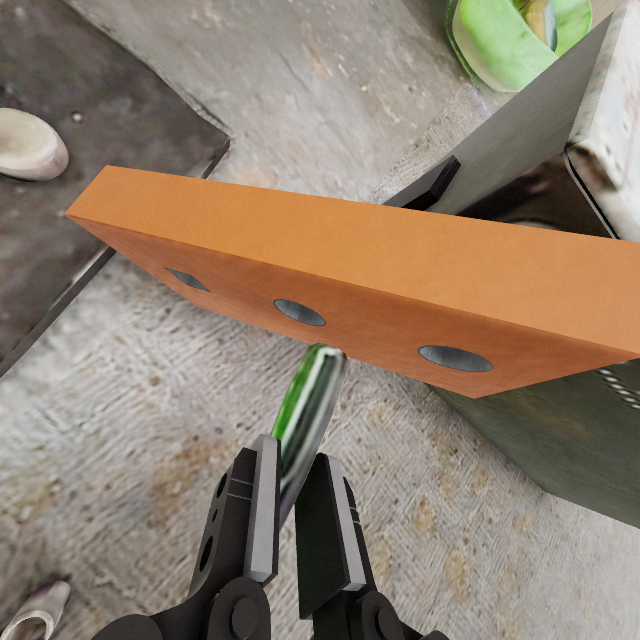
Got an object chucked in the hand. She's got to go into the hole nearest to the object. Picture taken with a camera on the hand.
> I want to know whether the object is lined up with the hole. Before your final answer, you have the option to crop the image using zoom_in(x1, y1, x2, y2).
zoom_in(250, 230, 530, 510)
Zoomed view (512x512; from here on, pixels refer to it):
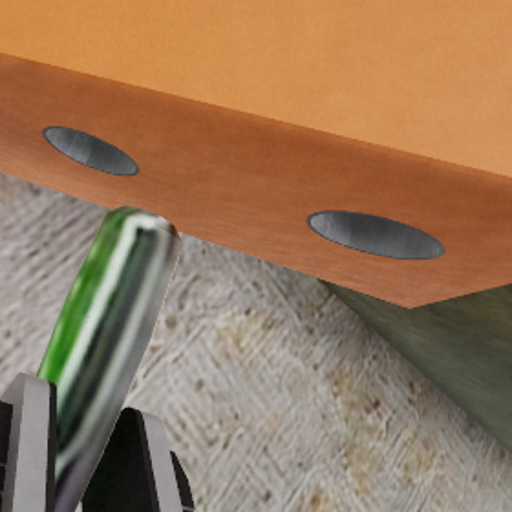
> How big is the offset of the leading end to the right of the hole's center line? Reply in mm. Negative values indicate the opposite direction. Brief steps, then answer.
Leading end at (148, 218), hole at (90, 152)
Gap along the axis ≈ 10.0 mm
Pushed straight in, it lands at (162, 180)
Its miss has a component of 76.9 px right
Scale that way ≈ 4.1 px/mm
Offset = 76.9 / 4.1 = 18.8 mm
=> 18.8
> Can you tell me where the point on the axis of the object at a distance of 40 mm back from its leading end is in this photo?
(79, 390)
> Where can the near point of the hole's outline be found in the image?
(92, 136)
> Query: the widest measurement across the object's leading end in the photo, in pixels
71 px
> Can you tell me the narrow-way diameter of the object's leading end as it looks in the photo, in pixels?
14 px
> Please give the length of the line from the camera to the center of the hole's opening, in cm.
11.4 cm
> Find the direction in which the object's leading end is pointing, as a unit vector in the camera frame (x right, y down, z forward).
[0.38, -0.88, 0.29]
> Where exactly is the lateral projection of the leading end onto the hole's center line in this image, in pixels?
(74, 189)
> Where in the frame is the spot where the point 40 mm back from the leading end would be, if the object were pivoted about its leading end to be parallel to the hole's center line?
(82, 392)
